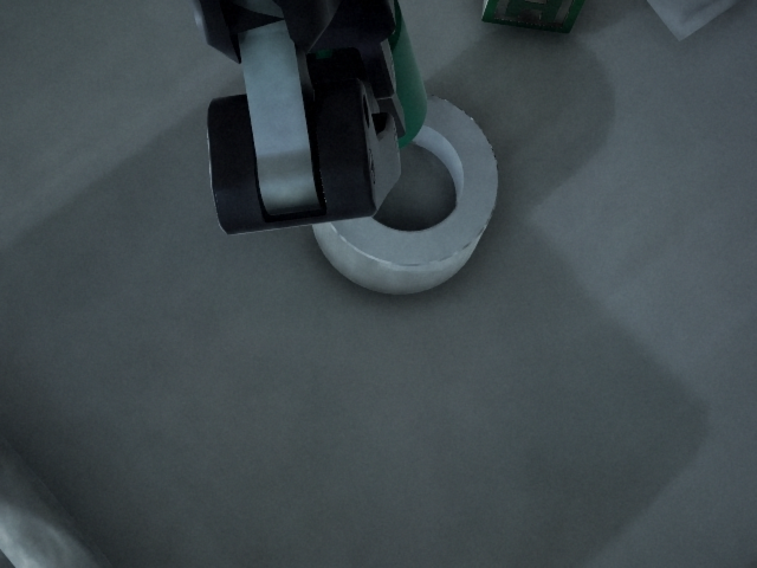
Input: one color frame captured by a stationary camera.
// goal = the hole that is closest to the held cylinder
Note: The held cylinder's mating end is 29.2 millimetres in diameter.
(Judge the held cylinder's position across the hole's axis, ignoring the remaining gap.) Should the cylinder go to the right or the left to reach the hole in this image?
The right
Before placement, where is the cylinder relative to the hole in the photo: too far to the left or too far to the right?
It's too far to the left.
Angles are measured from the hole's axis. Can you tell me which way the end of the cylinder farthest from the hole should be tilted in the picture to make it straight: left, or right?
Right
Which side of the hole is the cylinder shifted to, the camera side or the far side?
The far side, 10 mm.
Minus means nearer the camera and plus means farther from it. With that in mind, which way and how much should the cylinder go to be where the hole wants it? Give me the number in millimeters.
-10 mm
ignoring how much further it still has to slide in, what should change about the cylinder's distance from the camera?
make it closer
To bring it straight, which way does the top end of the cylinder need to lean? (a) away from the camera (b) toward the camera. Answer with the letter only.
a
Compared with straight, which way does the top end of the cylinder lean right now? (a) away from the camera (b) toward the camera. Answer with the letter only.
b
